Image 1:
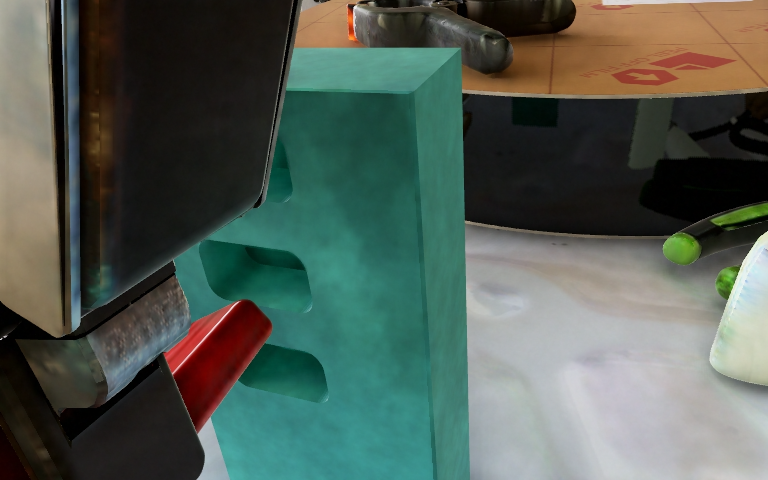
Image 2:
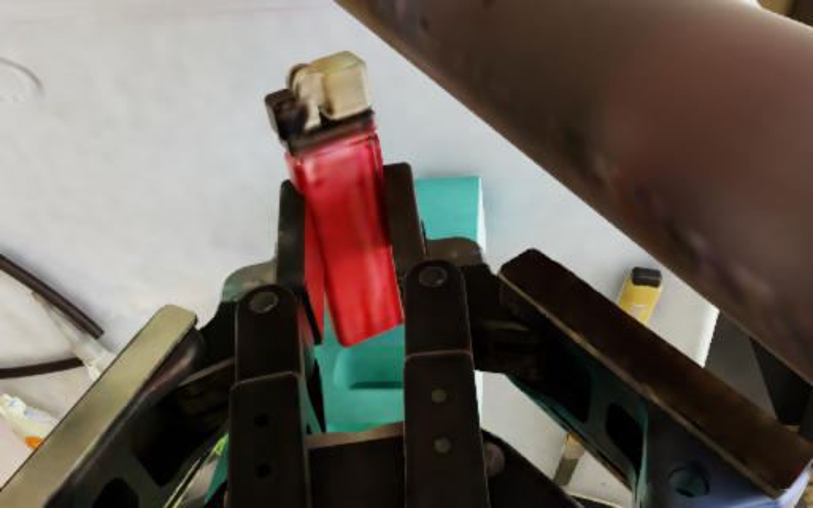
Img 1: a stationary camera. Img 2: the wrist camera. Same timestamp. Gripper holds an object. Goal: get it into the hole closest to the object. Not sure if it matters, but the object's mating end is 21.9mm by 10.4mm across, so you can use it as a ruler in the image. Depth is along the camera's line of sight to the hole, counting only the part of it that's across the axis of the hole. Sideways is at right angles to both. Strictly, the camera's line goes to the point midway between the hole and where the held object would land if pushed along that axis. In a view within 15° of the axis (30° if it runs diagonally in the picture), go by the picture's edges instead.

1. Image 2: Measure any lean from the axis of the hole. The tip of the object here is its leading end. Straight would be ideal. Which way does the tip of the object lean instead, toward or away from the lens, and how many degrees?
Toward the lens, 4°
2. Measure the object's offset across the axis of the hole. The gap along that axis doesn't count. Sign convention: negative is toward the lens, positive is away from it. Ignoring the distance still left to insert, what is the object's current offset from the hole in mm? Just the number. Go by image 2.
4
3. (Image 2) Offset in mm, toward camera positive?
-4 mm
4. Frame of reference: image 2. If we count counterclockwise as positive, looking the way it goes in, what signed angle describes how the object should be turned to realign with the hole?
-32°
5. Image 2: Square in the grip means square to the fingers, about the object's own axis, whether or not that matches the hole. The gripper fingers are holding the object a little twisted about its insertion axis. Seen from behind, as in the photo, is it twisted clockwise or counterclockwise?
Counterclockwise
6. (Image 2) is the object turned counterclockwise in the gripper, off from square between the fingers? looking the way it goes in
yes
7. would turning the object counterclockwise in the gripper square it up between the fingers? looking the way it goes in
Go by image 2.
no
